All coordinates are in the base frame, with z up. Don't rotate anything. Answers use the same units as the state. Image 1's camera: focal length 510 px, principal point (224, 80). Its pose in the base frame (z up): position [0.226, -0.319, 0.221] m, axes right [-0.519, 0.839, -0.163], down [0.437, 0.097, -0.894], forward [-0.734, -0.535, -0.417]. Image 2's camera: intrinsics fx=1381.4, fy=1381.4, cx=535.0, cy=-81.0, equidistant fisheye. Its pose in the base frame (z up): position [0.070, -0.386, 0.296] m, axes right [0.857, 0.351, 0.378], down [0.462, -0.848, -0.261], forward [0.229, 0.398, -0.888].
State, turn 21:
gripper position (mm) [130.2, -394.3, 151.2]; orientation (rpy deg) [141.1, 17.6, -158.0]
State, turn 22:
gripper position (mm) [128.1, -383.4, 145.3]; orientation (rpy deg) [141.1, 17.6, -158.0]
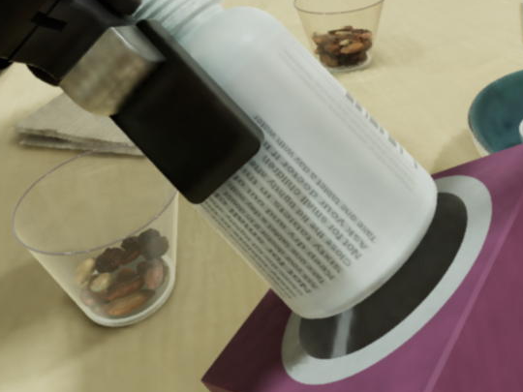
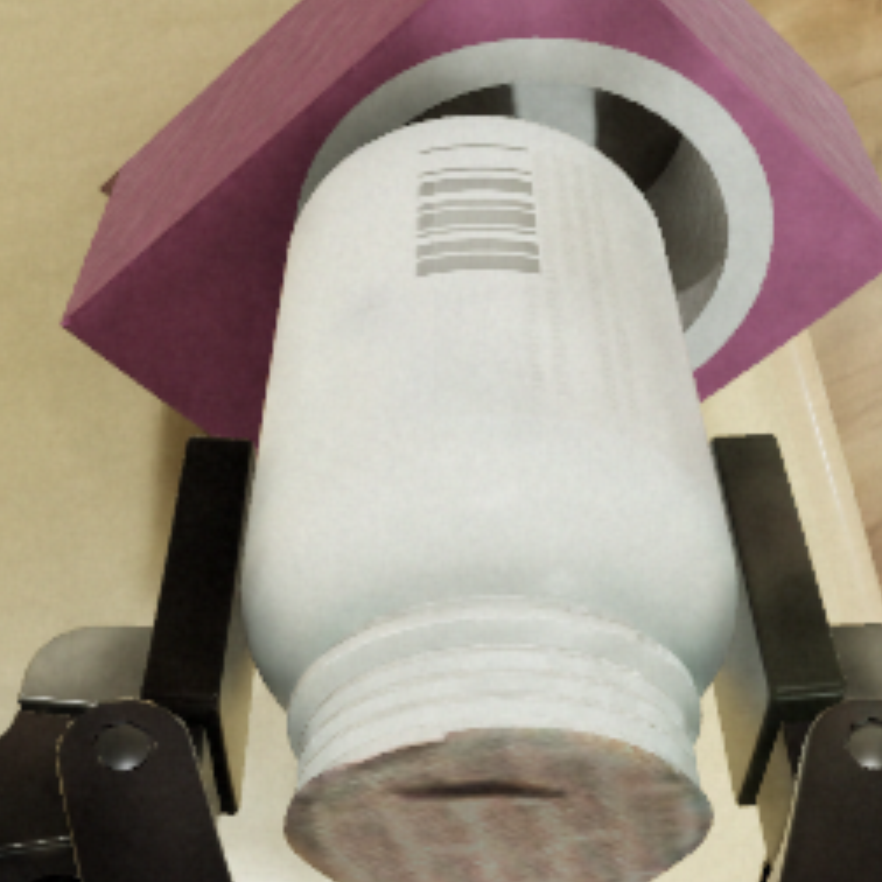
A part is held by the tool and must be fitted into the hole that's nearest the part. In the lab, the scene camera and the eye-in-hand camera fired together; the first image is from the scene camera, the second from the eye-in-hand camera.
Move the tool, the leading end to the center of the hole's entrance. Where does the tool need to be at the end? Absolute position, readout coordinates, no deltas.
[135.0, -378.3, 146.2]

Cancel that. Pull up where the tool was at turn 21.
[130.2, -394.3, 151.2]

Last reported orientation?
[141.1, 17.6, -158.0]
